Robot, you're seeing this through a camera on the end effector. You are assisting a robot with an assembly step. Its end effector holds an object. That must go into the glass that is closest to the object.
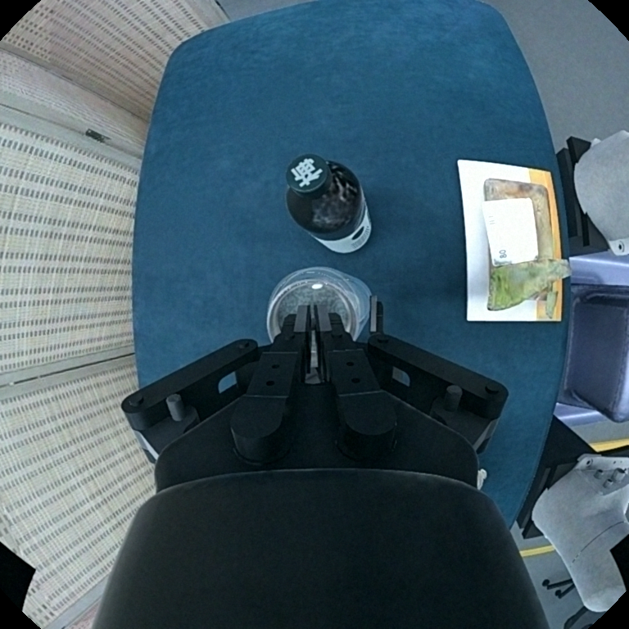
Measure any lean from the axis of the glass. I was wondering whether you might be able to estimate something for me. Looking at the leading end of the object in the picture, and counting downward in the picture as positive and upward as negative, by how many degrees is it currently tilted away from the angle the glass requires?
-13°
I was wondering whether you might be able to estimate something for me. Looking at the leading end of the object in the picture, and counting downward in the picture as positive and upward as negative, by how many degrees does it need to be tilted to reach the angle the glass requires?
+13°
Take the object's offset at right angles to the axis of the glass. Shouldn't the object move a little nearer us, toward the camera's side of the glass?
No
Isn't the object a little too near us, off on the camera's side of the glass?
Yes
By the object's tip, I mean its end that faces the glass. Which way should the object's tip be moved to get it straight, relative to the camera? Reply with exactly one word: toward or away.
toward
